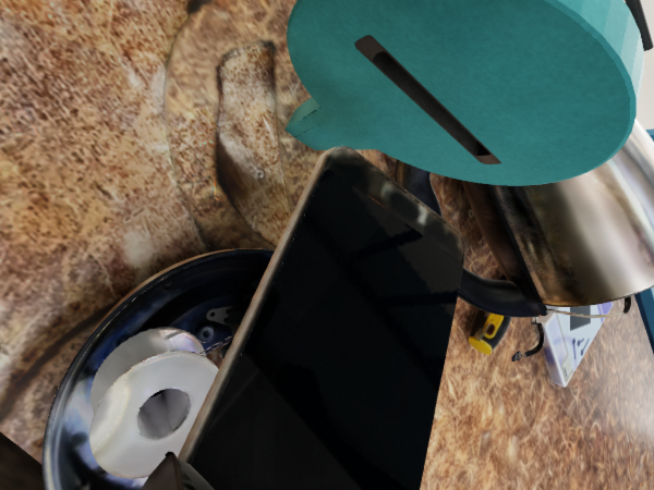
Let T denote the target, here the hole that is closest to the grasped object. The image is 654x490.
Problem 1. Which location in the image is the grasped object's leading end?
[404, 194]
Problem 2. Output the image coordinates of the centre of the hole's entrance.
[436, 111]
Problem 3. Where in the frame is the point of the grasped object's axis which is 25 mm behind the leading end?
[385, 257]
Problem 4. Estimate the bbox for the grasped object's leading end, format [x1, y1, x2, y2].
[335, 141, 463, 234]
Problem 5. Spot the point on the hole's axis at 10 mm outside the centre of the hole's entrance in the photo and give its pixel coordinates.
[428, 131]
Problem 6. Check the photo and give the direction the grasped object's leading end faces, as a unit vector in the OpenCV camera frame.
[0.31, -0.82, 0.48]
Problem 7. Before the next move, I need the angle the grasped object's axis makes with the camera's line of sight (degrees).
62
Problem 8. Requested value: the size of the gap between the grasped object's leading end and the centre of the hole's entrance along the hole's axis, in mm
40
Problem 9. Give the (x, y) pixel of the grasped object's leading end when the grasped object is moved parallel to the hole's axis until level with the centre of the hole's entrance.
[439, 104]
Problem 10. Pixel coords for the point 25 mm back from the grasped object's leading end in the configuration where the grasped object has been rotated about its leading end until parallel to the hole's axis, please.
[380, 258]
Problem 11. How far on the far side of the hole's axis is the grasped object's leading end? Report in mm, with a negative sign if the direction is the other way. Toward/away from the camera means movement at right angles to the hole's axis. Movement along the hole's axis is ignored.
-5
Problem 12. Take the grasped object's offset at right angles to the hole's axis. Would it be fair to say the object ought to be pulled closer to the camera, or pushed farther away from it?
pushed
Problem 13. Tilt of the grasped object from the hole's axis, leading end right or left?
Left
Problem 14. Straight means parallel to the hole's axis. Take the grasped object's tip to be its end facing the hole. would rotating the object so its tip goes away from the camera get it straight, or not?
no
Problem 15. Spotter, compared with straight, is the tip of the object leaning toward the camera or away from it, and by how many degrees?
Away from the camera, 10°
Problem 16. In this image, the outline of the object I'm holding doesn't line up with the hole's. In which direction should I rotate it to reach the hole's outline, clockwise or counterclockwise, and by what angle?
Clockwise, 3°.
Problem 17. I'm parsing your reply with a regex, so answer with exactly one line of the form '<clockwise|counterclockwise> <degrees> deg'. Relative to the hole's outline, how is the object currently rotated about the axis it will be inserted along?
counterclockwise 3 deg
